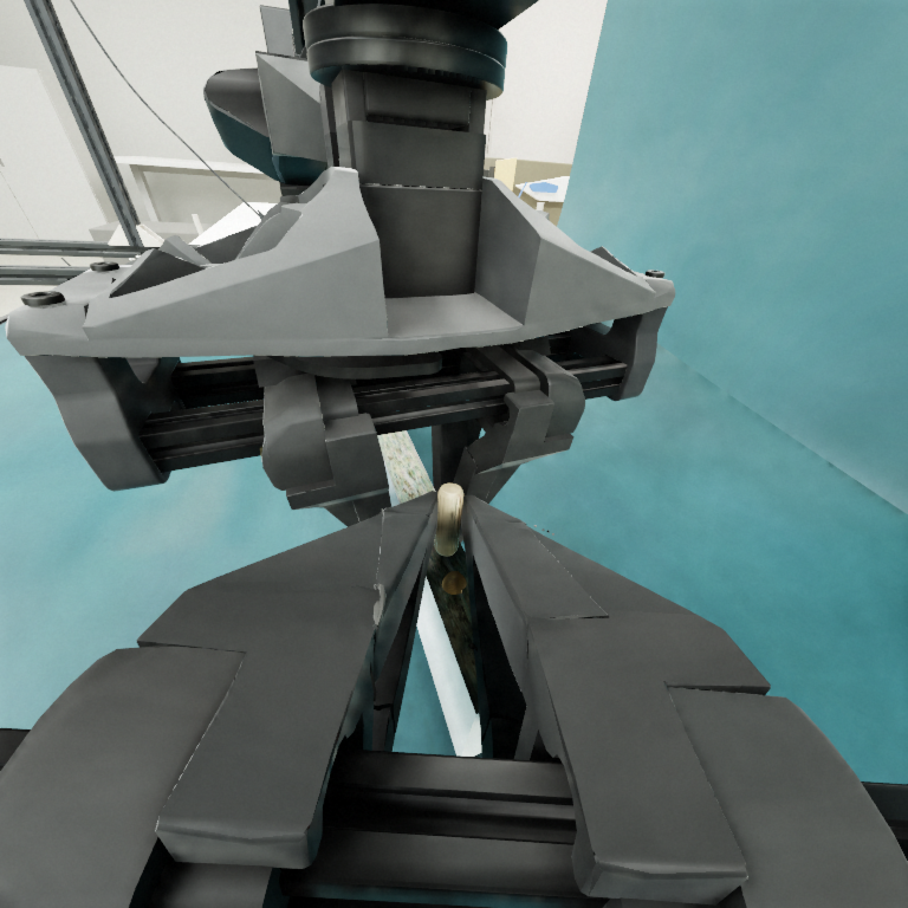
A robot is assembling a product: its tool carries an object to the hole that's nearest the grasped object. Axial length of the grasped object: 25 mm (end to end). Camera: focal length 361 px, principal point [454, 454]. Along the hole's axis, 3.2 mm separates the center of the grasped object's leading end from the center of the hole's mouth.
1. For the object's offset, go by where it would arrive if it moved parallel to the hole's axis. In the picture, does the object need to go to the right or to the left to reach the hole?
It needs to go to the right.
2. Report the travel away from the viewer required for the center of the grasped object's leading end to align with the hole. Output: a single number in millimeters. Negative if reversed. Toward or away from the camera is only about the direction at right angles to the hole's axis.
-9.5
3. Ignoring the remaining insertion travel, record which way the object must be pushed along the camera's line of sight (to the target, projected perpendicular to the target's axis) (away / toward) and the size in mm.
Toward, 9.5 mm
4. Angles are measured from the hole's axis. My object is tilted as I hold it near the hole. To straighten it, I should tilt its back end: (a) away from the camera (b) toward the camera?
b
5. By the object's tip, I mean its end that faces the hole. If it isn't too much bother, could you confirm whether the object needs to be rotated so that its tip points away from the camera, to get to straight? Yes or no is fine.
Yes
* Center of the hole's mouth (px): [454, 582]
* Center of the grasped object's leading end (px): [445, 550]
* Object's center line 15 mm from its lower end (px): [449, 513]
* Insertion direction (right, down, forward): [-0.07, 0.77, 0.63]
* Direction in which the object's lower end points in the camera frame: [-0.08, 0.90, 0.44]
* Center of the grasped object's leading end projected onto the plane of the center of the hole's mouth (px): [445, 556]
